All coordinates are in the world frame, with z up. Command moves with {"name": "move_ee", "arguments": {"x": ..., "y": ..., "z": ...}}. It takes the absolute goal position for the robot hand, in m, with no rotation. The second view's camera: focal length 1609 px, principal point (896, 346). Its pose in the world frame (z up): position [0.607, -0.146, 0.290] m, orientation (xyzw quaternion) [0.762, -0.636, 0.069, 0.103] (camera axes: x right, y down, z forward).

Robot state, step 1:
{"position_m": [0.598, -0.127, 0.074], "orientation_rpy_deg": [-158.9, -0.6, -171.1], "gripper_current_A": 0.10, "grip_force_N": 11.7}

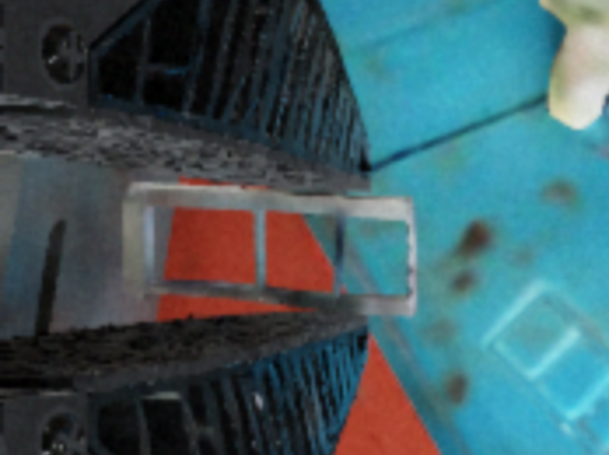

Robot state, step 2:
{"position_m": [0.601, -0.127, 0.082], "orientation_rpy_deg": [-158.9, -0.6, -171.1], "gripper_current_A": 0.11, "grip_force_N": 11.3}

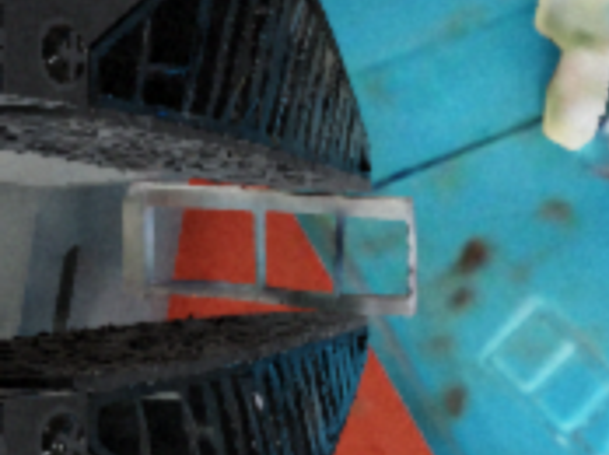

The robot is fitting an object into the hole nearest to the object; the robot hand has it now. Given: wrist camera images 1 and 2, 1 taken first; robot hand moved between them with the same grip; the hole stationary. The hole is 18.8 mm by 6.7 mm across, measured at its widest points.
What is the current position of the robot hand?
[0.601, -0.127, 0.082]
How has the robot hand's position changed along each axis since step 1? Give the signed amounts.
[0.003, 0.000, 0.008]
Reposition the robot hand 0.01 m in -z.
{"name": "move_ee", "arguments": {"x": 0.601, "y": -0.127, "z": 0.072}}
